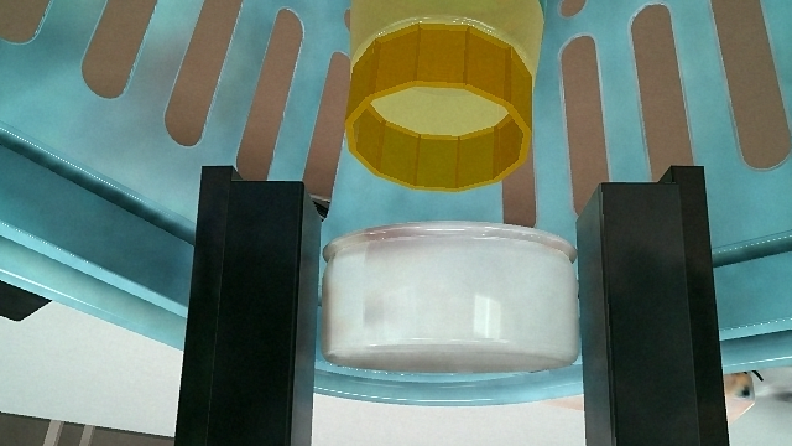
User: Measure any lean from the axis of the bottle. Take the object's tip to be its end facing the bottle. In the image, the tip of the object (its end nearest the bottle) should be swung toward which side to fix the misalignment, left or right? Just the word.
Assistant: right

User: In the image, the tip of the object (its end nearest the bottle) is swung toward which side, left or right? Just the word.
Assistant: left

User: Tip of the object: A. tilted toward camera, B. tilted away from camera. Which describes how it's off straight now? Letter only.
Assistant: A

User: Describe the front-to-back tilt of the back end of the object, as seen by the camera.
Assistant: Leaning away from the camera

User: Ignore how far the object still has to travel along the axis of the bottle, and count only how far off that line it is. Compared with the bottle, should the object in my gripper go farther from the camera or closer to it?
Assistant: It should go farther from the camera.

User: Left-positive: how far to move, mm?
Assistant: 3 mm

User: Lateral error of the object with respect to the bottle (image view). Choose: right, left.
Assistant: Right

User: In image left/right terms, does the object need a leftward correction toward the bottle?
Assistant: Yes
